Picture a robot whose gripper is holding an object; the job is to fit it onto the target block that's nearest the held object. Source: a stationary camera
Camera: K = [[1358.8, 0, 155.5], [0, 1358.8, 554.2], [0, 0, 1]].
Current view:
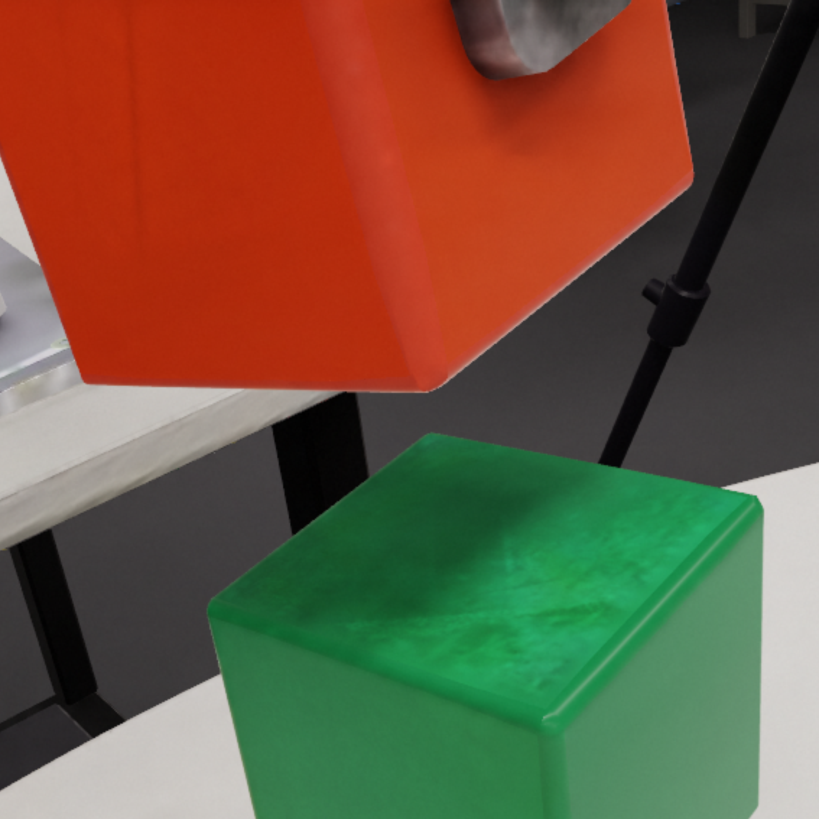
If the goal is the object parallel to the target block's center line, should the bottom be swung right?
No
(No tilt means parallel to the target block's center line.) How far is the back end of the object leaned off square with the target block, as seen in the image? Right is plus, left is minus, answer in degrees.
-7°
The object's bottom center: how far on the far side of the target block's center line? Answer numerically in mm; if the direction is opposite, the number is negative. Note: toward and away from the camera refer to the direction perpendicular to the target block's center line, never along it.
-2.8
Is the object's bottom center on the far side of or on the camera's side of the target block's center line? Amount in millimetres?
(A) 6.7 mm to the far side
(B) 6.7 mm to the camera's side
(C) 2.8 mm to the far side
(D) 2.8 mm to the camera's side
D
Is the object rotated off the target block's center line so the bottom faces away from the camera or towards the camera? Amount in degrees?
Towards, 4 degrees
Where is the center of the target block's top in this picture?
[477, 548]
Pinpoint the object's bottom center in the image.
[379, 290]
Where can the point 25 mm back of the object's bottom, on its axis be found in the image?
[315, 59]
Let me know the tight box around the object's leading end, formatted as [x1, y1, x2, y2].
[75, 183, 706, 400]
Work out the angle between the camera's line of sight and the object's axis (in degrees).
73 degrees
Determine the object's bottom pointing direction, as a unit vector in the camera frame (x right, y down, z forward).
[0.33, 0.85, 0.42]
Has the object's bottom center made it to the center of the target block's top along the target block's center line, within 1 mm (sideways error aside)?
No
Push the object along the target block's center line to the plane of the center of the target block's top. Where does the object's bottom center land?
[417, 567]
